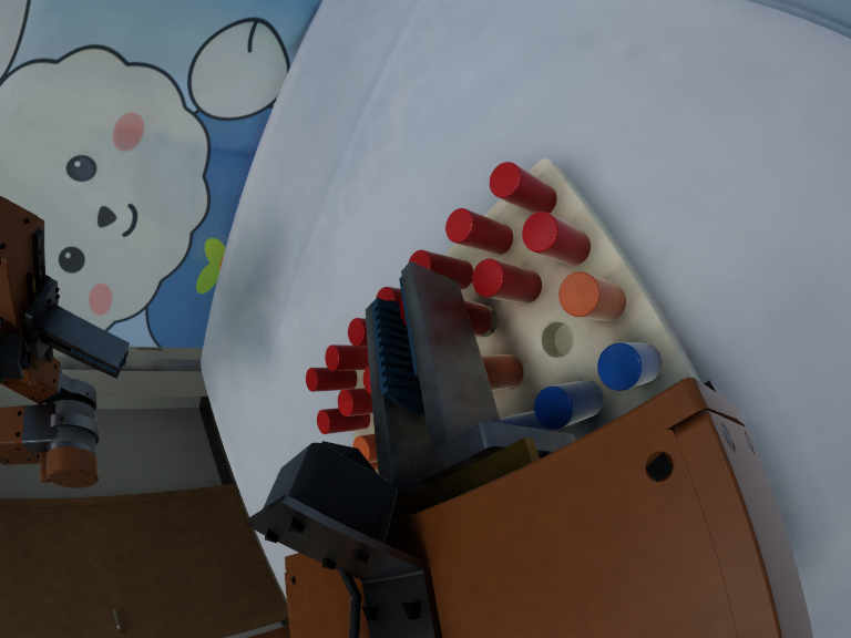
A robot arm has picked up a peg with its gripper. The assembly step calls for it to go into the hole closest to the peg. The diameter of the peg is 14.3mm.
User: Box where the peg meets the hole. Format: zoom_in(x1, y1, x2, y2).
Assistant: zoom_in(420, 280, 540, 400)
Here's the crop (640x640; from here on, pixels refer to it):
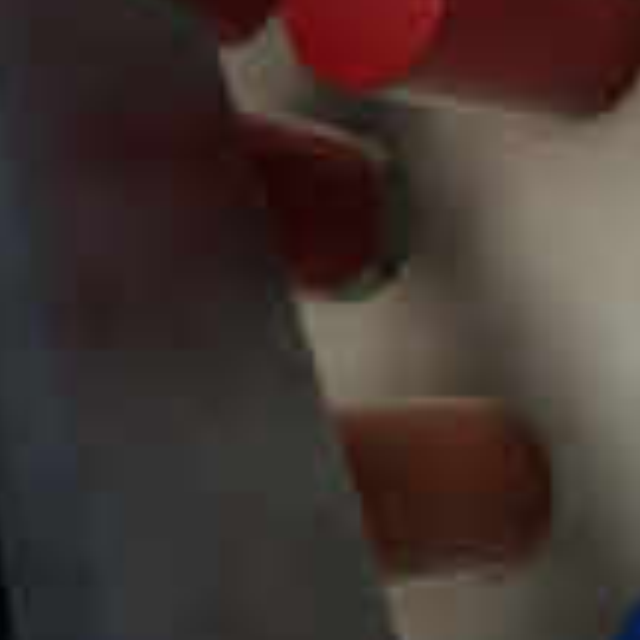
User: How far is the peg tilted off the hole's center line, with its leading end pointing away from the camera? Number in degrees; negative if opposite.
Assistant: -3
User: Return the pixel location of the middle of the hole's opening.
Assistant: (345, 218)
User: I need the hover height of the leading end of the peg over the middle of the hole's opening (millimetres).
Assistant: 3.7
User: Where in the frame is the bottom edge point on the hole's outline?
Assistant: (338, 301)
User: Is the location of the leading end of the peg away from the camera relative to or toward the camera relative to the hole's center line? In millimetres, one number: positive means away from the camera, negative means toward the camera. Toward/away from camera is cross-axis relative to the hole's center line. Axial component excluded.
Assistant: -0.2
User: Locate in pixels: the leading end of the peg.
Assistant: (320, 214)
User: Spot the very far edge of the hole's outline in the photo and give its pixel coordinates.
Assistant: (280, 213)
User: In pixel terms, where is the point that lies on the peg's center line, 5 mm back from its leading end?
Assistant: (281, 207)
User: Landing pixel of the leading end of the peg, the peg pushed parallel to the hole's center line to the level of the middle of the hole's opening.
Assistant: (347, 217)
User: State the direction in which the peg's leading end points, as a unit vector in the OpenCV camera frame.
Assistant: [0.73, 0.12, 0.67]
